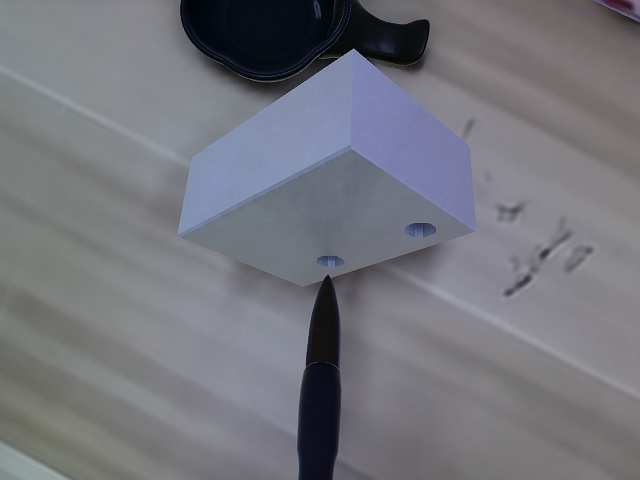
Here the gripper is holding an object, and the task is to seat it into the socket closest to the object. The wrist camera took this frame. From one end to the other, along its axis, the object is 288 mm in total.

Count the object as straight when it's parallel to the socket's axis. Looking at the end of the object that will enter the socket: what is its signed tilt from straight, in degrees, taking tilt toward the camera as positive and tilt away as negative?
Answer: -23°
